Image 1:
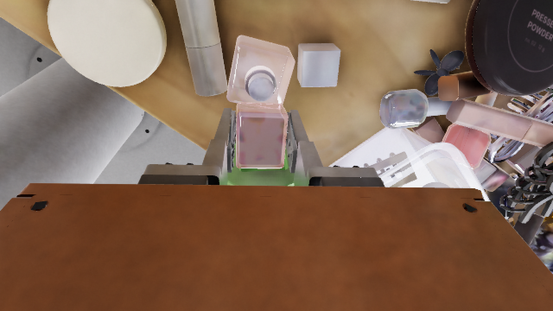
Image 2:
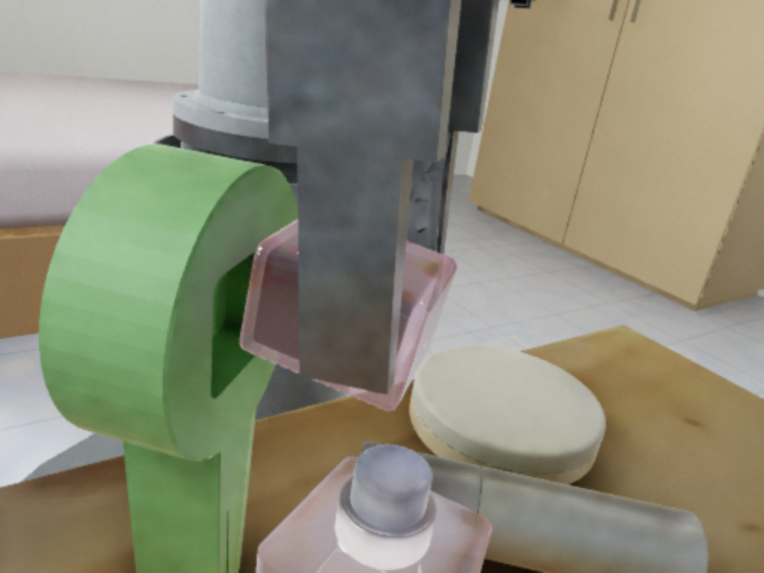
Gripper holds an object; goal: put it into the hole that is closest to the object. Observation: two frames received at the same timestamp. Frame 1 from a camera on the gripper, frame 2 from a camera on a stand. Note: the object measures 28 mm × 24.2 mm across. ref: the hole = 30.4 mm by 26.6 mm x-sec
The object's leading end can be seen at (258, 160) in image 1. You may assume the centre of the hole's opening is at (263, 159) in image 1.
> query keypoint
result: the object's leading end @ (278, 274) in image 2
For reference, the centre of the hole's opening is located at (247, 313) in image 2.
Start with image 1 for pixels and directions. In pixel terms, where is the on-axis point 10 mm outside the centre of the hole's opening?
(262, 145)
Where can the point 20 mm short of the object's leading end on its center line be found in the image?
(260, 129)
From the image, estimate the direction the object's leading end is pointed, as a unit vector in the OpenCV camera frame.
[-0.07, 0.91, 0.42]
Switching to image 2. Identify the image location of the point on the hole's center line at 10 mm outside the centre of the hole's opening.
(292, 324)
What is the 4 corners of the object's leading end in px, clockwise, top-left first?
(253, 242), (317, 203), (297, 298), (234, 352)
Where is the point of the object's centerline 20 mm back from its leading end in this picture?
(366, 309)
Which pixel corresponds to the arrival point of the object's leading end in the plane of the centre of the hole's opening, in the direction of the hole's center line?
(255, 268)
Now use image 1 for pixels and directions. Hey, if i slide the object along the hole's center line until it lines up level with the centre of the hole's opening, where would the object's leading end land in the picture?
(259, 167)
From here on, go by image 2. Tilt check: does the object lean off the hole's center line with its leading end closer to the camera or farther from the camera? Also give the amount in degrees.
0.7° farther
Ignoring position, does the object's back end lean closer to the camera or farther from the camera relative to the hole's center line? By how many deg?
0.7° closer
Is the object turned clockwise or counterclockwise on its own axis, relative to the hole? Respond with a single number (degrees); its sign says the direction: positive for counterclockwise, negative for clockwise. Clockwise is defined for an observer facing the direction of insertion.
+1.9
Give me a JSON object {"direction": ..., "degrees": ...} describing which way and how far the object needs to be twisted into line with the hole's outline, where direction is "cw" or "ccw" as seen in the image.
{"direction": "cw", "degrees": 1.9}
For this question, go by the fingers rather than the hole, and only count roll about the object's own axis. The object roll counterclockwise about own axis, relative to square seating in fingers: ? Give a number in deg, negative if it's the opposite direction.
+3.2
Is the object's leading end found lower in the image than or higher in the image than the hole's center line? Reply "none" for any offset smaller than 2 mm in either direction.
Higher
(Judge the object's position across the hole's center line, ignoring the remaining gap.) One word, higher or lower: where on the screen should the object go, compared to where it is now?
lower
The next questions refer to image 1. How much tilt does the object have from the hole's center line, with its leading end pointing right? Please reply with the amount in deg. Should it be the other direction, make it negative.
-4.3
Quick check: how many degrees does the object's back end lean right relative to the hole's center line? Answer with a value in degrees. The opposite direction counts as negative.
+4.3
